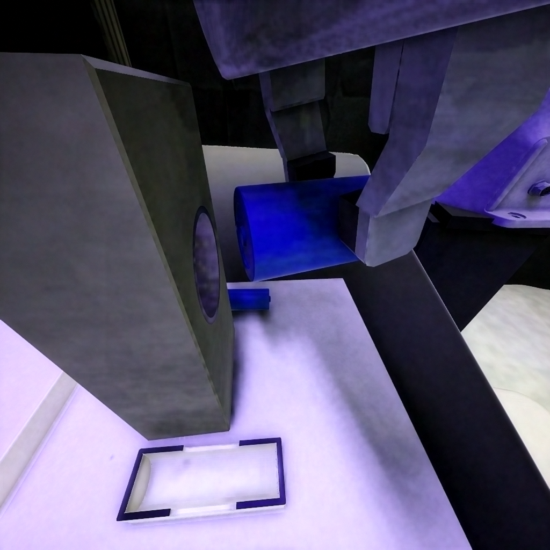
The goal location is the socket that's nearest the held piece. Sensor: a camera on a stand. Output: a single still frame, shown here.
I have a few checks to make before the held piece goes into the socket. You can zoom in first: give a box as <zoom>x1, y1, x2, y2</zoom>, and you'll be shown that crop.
<zoom>140, 110, 410, 380</zoom>
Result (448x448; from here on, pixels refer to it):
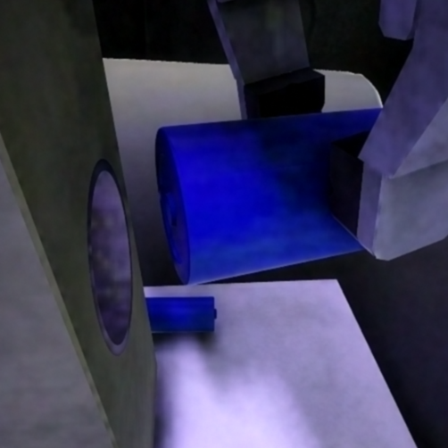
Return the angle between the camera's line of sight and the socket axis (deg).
78.3°
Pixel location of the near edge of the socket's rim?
(92, 267)
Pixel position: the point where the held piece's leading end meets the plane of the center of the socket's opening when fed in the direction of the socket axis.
(113, 213)
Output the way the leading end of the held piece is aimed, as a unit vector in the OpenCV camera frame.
[-0.95, 0.19, -0.25]
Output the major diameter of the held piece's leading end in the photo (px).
162 px
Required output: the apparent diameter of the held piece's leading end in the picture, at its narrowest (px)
22 px
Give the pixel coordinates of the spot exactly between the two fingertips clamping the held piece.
(325, 183)
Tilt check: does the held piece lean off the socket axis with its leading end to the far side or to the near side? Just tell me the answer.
near side
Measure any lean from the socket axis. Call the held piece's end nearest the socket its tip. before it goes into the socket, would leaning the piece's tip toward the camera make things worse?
yes
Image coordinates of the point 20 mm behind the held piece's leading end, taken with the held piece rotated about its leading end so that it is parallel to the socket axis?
(259, 207)
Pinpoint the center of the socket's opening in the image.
(115, 259)
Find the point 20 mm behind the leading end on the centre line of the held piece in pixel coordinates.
(254, 198)
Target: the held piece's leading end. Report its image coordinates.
(168, 211)
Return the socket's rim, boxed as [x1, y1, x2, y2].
[91, 170, 131, 344]
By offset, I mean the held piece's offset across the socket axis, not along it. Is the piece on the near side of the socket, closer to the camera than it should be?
No
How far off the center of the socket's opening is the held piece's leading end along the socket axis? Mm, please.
11.6 mm
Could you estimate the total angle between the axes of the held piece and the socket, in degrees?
12.7°
